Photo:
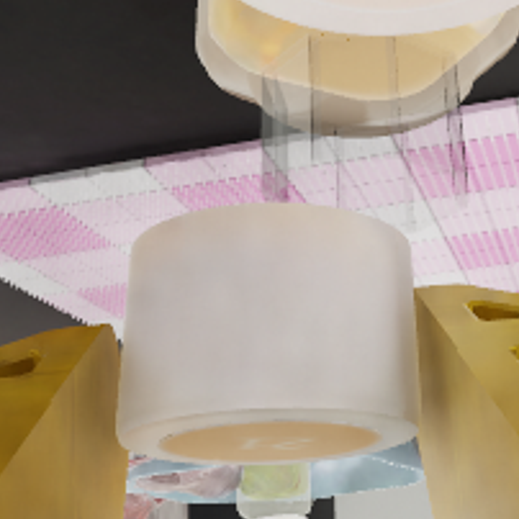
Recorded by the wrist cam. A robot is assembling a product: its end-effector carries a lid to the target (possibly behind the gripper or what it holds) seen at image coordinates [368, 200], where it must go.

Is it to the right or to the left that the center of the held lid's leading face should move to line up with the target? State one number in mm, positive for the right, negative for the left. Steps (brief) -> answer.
Leading end at [273, 254], target at [368, 200]
Gap along the axis ≈ 6.2 mm
Pushed straight on, it lands at [273, 199]
Its miss has a component of 94.7 px to the left
Scale that way ≈ 9.41 px/mm
Offset = 94.7 / 9.41 = 10.1 mm
Answer: 10.1
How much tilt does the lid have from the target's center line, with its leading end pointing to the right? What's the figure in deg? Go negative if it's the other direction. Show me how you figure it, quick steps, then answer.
Leading end at [273, 254]
10 mm back along its center line: [272, 350]
If it were straight, that would be at [273, 350]
The difference has a component of 1.0 px to the left
At about 10.31 px/mm, that's 1.0 / 10.31 = 0.1 mm
Its back end leans asin(0.1 / 10) = 1° that way, so its leading end points to the right
Answer: 1
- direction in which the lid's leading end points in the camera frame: [-0.06, -0.89, 0.46]
